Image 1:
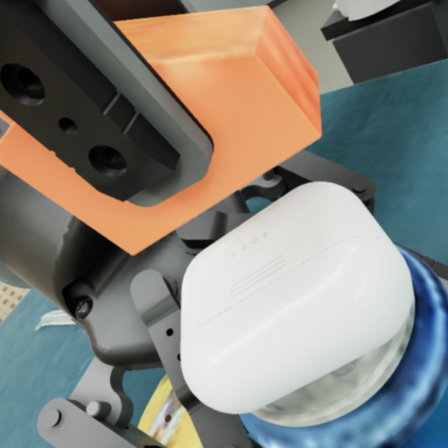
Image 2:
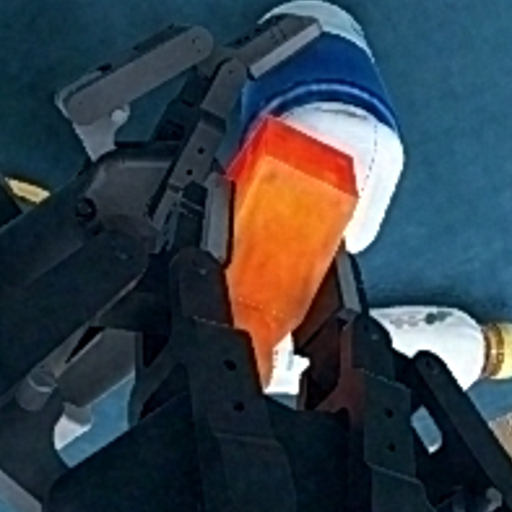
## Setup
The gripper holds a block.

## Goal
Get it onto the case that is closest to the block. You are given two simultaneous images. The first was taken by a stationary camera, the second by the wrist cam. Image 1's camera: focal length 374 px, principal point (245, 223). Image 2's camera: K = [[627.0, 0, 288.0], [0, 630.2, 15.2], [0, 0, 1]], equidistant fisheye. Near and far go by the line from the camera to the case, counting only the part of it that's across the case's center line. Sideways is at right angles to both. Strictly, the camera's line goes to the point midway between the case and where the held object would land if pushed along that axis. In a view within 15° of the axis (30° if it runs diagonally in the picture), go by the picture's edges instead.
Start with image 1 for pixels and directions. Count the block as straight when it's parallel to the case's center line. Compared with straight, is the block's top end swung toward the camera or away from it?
The top end is swung away from the camera.

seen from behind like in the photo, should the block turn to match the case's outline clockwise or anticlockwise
anticlockwise

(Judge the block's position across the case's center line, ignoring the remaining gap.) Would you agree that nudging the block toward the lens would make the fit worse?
No

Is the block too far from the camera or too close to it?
Too far from the camera, by 24.0 mm.

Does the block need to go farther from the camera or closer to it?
Closer to the camera, by 24.0 mm.

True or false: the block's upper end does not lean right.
true

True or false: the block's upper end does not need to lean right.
false

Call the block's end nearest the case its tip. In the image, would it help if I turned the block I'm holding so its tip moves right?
No
